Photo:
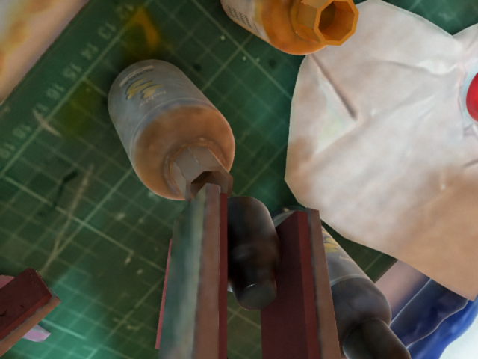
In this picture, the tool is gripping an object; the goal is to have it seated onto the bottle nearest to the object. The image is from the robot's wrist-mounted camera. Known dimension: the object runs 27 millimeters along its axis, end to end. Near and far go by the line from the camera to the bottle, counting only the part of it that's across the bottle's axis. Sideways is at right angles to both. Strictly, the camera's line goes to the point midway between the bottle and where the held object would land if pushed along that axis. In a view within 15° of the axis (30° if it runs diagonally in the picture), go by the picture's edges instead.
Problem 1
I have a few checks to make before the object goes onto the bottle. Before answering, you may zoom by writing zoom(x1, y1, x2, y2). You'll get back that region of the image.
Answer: zoom(120, 130, 340, 350)
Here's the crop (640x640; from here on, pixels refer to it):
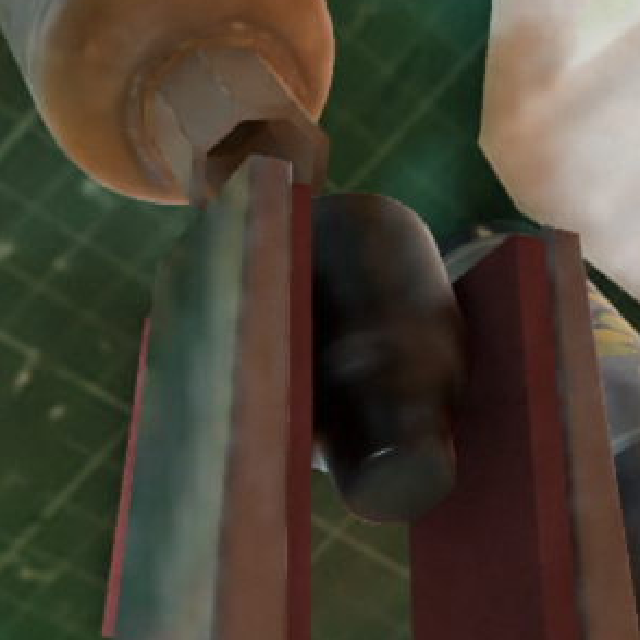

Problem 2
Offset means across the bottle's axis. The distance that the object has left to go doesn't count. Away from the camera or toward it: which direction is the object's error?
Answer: Away from the camera.

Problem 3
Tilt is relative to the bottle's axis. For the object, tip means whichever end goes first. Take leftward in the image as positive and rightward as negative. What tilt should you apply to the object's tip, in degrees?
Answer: 12°

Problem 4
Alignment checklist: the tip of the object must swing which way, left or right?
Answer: left

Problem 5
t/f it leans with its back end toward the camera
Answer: false

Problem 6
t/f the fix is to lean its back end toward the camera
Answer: true

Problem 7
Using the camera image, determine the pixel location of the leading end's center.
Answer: (334, 271)

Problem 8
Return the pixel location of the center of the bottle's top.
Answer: (259, 170)

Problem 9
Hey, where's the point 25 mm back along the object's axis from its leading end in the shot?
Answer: (394, 469)

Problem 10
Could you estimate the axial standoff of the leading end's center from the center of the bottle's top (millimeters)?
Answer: 12 mm

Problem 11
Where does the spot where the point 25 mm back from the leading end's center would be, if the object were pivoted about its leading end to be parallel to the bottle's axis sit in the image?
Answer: (441, 429)

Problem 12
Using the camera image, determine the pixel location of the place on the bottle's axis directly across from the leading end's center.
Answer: (298, 229)

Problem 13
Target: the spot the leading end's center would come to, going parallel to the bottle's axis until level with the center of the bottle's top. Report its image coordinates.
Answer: (295, 211)

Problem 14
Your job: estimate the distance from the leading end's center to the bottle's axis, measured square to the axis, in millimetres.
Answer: 6 mm
